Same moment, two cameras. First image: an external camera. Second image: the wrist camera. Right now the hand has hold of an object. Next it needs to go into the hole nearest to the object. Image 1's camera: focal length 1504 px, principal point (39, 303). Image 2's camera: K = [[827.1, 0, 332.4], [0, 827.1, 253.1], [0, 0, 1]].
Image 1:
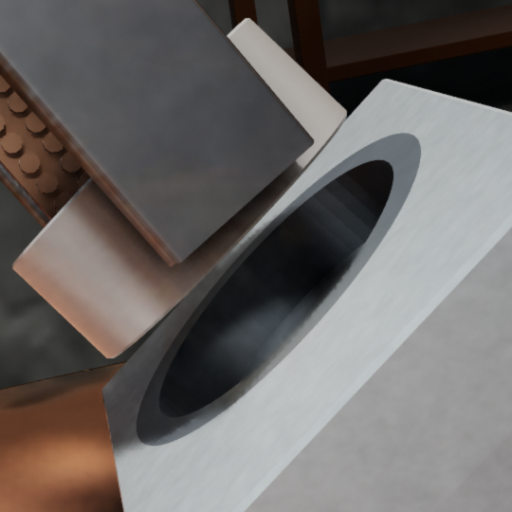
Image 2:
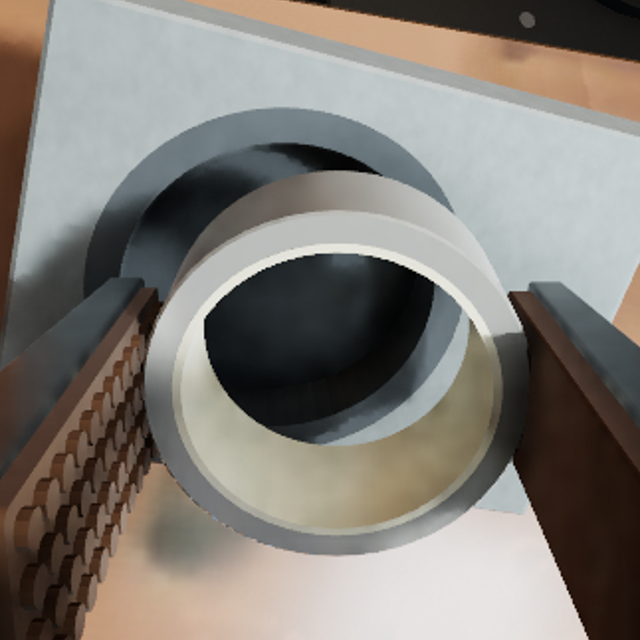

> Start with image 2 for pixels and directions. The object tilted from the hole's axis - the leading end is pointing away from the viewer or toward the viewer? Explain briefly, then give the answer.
If it were straight, the object would be seen about 30° from end-on
It's seen about 25° from end-on
Its tail end leans 30 - 25 = 5° toward the viewer, so its leading end points away from the viewer
Answer: away

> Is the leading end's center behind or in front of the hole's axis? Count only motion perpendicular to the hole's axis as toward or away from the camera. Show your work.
Image 2: leading end at (336, 331), hole at (280, 295)
Image 1: leading end at (226, 237), hole at (271, 287)
Let g be the gap along the axis, d the offset away from image 2's camera, and s the offset to the right in image 2
s ≈ 6.6 mm
In image 2 it looks 6.2 mm out along the axis: 0.46 g + 0.89 d - 0.05 s = 6.2
In image 1 it looks 9.0 mm out along the axis: 0.97 g - 0.1 d - 0.23 s = 9.0
Solving: g = 11.0 mm, d = 1.6 mm
Answer: behind

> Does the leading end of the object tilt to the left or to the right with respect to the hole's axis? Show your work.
Leading end at (336, 331)
10 mm back along its center line: (336, 365)
If it were straight, that would be at (346, 370)
The difference has a component of 8.8 px to the left
At about 7.9 px/mm, that's 8.8 / 7.9 = 1.1 mm
Its tail end leans asin(1.1 / 10) = 6° that way, so its leading end points to the right
Answer: right

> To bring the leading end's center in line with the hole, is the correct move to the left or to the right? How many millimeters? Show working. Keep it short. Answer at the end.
Leading end at (336, 331), hole at (280, 295)
Gap along the axis ≈ 11.0 mm
Pushed straight in, it lands at (326, 295)
Its miss has a component of 44.4 px to the right
Scale that way ≈ 6.71 px/mm
Offset = 44.4 / 6.71 = 6.6 mm
Answer: left, 6.6 mm

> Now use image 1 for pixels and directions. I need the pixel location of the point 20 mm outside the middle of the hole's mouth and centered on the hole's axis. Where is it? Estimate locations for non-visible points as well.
(165, 194)

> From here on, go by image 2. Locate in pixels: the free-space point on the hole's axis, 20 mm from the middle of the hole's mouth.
(292, 366)

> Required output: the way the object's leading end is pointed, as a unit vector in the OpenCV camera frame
[0.00, -0.34, 0.94]

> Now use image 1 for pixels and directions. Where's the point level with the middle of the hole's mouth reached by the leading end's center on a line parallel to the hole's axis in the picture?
(286, 289)

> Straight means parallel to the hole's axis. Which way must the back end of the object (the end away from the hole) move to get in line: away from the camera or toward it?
Toward it

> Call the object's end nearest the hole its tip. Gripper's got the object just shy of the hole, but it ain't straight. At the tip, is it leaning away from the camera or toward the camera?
Toward
